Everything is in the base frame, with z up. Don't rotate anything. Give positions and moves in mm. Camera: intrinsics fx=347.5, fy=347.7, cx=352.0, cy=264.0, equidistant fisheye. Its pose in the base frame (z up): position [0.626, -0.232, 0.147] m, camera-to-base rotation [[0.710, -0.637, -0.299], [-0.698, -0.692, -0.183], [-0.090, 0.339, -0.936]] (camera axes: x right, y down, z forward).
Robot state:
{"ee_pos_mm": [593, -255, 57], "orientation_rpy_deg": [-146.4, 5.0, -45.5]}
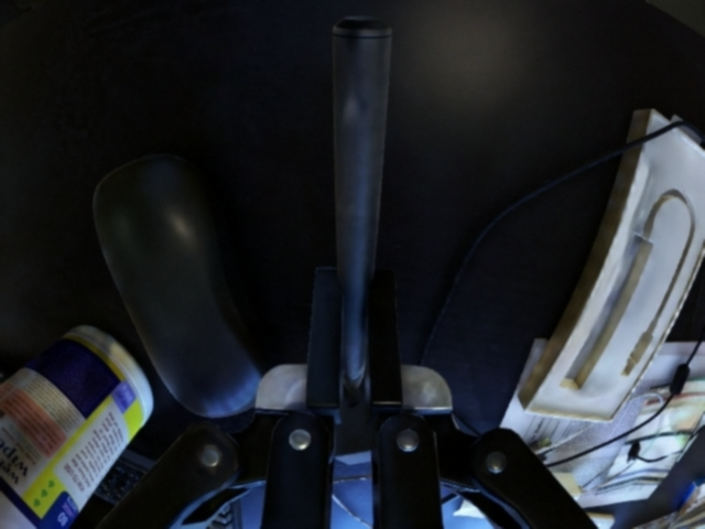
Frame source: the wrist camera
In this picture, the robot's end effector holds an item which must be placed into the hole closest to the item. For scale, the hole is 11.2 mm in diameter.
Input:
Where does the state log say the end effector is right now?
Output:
[593, -255, 57]
